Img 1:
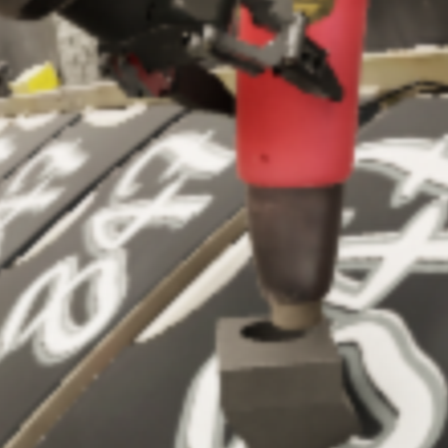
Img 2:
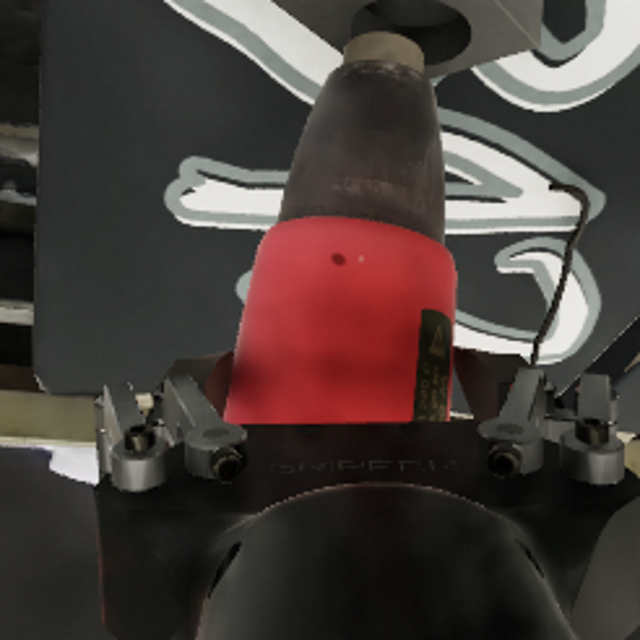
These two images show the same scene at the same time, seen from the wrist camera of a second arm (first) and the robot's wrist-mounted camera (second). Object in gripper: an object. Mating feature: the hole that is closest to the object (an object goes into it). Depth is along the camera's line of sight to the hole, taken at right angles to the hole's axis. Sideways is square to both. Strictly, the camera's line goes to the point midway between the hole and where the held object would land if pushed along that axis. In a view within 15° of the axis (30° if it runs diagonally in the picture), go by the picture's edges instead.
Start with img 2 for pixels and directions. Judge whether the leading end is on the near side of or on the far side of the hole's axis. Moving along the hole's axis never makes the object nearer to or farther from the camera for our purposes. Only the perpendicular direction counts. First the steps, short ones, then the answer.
Img 2: leading end at [383, 54], hole at [409, 34]
Img 1: leading end at [297, 321], hole at [277, 330]
Let g be the gap along the axis, d the offset away from img 2's camera, and s the offset to the right in img 2
s ≈ -9.0 mm
In img 2 it looks 8.7 mm out along the axis: 0.83 g + 0.56 d + 0.01 s = 8.7
In img 1 it looks 13.2 mm across the axis (right is positive): 0.61 d - 0.79 s = 13.2
Solving: g = 3.9 mm, d = 10.0 mm
=> Far side
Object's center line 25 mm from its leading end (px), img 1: [295, 278]
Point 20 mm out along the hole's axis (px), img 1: [275, 295]
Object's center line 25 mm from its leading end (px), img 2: [376, 110]
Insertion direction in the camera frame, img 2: [0.15, -0.94, 0.29]
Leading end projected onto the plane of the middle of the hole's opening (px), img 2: [384, 46]
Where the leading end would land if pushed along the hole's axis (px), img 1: [298, 327]
